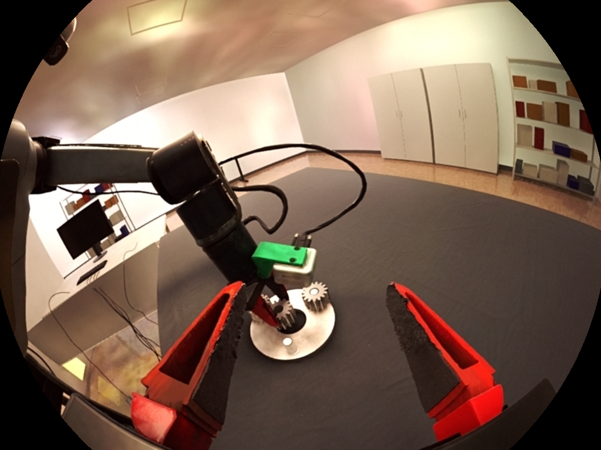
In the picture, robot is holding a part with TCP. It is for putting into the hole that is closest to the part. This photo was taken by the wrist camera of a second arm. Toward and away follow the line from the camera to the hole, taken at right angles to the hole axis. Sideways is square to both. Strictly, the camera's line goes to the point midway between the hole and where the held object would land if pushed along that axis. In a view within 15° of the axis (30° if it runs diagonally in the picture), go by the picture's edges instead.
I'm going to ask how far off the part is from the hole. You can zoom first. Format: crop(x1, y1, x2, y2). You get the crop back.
crop(230, 250, 330, 350)
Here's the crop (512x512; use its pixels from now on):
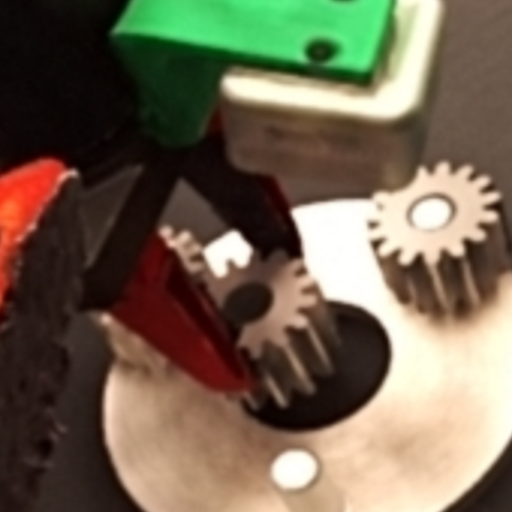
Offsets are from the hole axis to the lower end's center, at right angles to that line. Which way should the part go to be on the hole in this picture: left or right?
right
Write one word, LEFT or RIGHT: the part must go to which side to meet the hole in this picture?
RIGHT
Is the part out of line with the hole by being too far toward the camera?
No
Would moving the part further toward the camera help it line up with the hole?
Yes
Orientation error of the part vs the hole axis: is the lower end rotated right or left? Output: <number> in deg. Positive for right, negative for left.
+1
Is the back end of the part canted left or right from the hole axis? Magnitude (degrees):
Left, 1°
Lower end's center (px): (275, 351)
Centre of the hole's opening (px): (311, 362)
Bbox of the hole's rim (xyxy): [233, 299, 392, 431]
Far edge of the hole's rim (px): (283, 309)
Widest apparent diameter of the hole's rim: 164 px
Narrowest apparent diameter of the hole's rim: 125 px
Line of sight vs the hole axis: 39°
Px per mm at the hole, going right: 3.3
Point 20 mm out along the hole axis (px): (292, 324)
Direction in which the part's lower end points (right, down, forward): [0.25, 0.84, 0.47]
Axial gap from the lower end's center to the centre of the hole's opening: 7.8 mm
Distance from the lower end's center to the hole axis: 9.1 mm
